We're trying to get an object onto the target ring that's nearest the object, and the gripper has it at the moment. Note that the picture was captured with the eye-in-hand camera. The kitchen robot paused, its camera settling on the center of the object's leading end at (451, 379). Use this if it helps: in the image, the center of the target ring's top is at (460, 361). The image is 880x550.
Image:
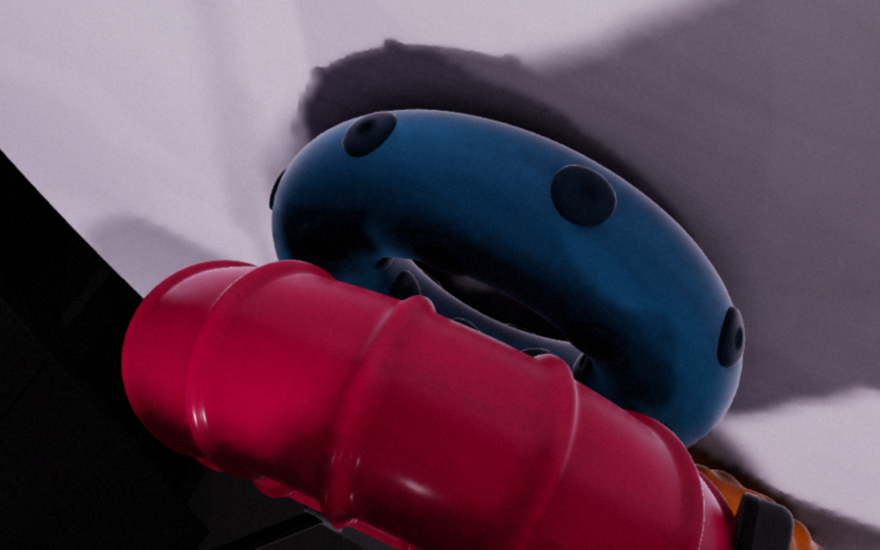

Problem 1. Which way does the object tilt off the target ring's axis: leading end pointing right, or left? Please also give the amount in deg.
Left, 3°

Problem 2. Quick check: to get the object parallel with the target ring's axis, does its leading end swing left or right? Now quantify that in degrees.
Right, 3°

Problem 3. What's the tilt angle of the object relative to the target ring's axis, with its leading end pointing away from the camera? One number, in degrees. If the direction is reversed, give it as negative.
-7

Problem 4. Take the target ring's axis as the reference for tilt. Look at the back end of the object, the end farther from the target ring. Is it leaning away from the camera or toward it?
Away

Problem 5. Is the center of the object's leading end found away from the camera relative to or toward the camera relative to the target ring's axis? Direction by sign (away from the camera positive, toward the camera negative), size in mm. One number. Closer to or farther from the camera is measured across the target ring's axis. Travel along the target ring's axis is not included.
-20

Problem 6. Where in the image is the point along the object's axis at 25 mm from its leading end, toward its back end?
(386, 532)

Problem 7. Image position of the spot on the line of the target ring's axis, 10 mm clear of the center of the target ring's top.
(437, 407)

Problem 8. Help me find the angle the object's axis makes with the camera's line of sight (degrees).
77°

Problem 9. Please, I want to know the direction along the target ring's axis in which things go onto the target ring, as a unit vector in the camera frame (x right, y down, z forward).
[0.44, -0.76, 0.47]

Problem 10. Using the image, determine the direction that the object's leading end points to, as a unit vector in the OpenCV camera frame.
[0.40, -0.84, 0.36]

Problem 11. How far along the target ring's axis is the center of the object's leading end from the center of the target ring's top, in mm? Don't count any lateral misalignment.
11 mm
